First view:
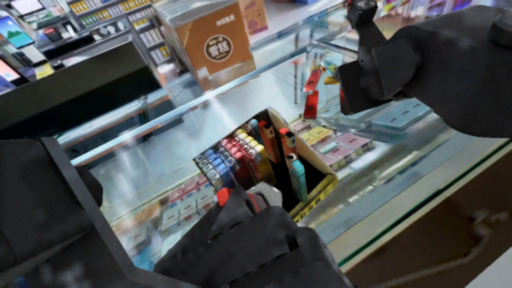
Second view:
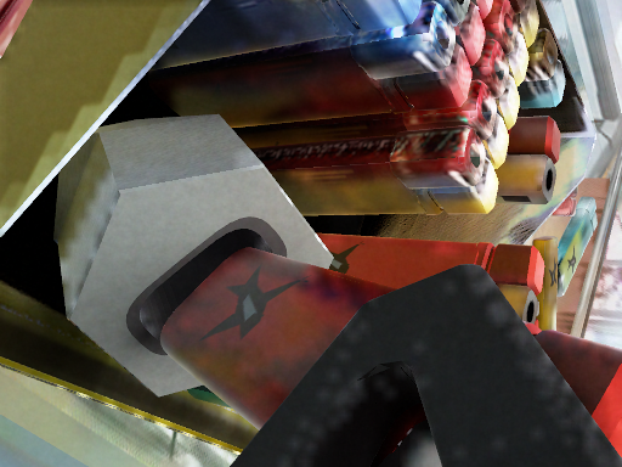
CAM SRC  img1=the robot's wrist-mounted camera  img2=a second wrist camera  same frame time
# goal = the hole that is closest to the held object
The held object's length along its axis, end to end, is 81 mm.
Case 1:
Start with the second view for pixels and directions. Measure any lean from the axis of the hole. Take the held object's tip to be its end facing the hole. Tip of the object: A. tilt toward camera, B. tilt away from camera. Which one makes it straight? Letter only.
A

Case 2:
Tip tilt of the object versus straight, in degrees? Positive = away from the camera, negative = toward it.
+14°

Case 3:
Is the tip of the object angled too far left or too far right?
Too far left
